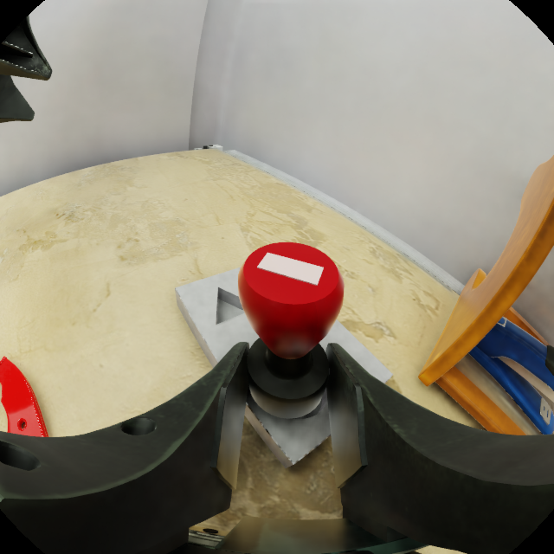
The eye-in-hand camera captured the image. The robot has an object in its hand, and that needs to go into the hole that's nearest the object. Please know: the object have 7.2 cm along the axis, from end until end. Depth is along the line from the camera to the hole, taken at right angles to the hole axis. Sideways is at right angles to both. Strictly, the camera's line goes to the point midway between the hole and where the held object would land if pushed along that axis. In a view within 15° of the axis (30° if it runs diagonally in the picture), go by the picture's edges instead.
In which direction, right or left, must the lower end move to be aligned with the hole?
Right
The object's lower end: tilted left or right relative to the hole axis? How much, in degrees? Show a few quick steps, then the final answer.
Lower end at (286, 384)
50 mm back along its center line: (285, 319)
If it were straight, that would be at (315, 323)
The difference has a component of 28.1 px left
At about 2.84 px/mm, that's 28.1 / 2.84 = 9.9 mm
Its tail end leans asin(9.9 / 50) = 11° that way, so its lower end points right
=> Right, 11°
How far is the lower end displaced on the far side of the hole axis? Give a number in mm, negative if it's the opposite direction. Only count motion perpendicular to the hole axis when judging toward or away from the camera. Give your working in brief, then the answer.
Lower end at (286, 384), hole at (294, 383)
Gap along the axis ≈ 4.9 mm
Pushed straight in, it lands at (284, 388)
Its miss has a component of 8.0 px toward the camera
Scale that way ≈ 1.65 px/mm
Offset = 8.0 / 1.65 = 4.8 mm
=> -4.8
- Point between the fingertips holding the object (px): (287, 340)
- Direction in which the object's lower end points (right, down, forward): [0.03, 0.78, 0.62]
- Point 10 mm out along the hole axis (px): (298, 375)
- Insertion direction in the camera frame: [-0.18, 0.75, 0.63]
